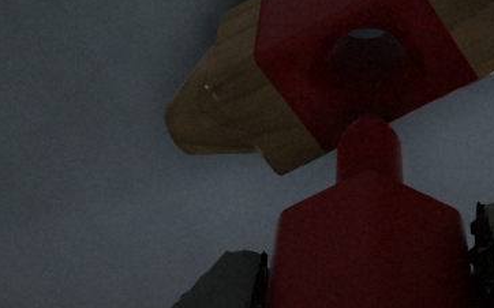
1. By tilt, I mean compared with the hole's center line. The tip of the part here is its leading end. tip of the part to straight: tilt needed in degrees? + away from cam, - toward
-5°
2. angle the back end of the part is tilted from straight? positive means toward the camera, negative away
+5°
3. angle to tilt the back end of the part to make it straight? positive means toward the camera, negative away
-5°
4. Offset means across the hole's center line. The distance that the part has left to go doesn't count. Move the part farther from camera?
No
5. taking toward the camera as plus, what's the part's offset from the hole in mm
-7 mm
